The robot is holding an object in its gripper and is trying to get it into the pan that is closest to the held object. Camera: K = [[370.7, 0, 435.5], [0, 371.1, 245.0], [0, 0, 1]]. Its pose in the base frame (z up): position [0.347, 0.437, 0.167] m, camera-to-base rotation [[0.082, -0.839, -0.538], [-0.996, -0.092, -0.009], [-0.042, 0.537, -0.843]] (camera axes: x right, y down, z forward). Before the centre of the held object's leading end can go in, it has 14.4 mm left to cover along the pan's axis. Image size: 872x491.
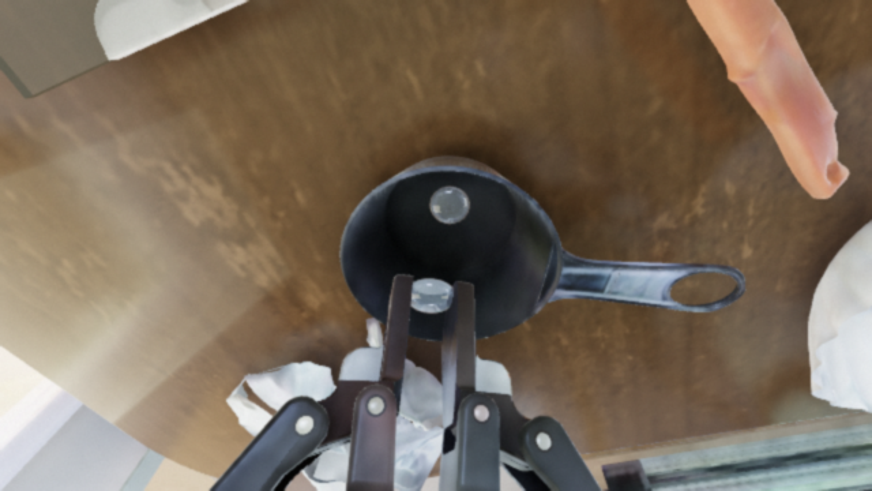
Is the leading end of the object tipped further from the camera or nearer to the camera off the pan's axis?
Nearer
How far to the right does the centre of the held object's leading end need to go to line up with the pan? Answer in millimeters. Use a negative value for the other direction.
6.9
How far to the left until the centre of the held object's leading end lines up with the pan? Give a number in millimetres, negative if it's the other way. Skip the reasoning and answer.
-6.9
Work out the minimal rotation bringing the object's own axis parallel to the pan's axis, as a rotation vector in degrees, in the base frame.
[-1, 24, 0]
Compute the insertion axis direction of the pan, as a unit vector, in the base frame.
[0.00, 0.00, -1.00]
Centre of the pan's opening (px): (449, 267)
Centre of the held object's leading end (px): (431, 287)
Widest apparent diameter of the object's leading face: 47 px
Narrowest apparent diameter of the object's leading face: 21 px
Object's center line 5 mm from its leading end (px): (430, 299)
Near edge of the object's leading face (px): (431, 276)
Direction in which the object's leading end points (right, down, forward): [0.05, -0.83, 0.55]
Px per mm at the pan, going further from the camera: 2.0
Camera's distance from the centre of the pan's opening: 15.4 cm
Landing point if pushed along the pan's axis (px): (432, 265)
